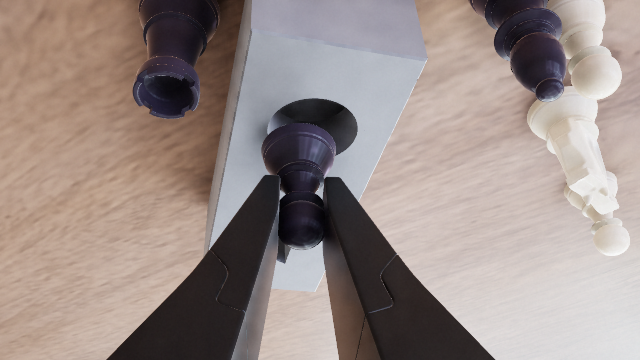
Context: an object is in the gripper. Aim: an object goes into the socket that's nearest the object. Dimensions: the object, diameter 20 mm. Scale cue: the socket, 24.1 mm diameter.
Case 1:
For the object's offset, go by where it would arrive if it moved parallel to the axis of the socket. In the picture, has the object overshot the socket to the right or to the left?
It has overshot to the left.
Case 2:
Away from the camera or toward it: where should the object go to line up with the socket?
Toward it
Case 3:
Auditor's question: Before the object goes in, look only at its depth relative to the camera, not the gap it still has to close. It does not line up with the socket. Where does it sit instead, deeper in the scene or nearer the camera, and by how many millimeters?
Deeper in the scene, 3.3 mm
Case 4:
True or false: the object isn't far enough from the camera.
False
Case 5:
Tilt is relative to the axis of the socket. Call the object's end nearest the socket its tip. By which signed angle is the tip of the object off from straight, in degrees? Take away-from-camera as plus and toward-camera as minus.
+4°
